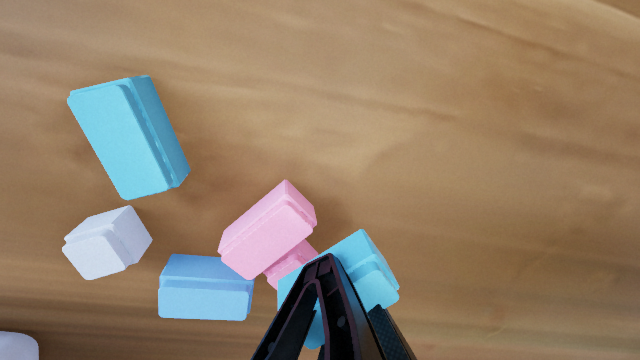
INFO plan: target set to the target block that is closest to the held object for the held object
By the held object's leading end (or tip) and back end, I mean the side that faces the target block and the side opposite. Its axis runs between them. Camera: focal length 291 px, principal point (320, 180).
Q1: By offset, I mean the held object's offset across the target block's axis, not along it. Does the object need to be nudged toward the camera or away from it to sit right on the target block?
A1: Toward it
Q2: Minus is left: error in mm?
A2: 25.0 mm
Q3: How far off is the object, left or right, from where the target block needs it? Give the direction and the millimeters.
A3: 25.0 mm right
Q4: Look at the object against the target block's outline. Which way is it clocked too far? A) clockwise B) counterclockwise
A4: A
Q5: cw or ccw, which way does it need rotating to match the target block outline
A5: ccw
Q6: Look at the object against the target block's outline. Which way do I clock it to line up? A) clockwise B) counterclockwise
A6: B
